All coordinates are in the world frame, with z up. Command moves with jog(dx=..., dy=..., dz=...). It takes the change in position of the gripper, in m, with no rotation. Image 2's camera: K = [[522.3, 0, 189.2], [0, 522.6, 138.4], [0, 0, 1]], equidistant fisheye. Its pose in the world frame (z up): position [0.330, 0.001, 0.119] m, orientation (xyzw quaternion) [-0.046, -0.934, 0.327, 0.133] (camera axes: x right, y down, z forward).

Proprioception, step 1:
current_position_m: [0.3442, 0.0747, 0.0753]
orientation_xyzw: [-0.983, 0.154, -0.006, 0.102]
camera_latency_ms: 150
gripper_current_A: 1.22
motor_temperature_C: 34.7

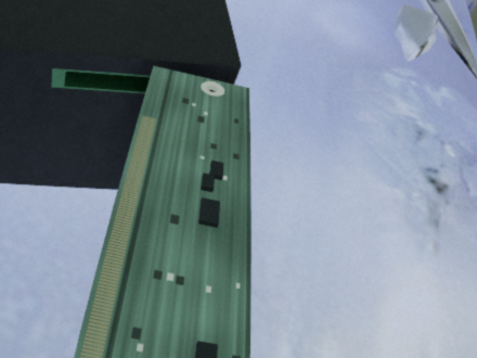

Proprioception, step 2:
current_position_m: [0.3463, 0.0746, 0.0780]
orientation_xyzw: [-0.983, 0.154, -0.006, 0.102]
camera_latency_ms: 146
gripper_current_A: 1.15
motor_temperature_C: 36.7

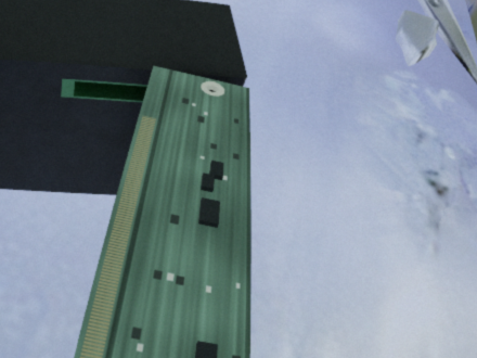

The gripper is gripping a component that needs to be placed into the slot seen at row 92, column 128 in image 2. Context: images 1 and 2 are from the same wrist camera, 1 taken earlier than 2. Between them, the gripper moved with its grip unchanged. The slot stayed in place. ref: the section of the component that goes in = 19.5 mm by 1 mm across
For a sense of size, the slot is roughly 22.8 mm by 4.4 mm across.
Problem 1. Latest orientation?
[-0.983, 0.154, -0.006, 0.102]

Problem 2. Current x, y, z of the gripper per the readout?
[0.3463, 0.0746, 0.0780]

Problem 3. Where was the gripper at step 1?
[0.3442, 0.0747, 0.0753]

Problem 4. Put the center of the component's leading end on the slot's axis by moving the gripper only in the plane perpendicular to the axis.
jog(dx=0.0130, dy=-0.0011, dz=-0.0093)
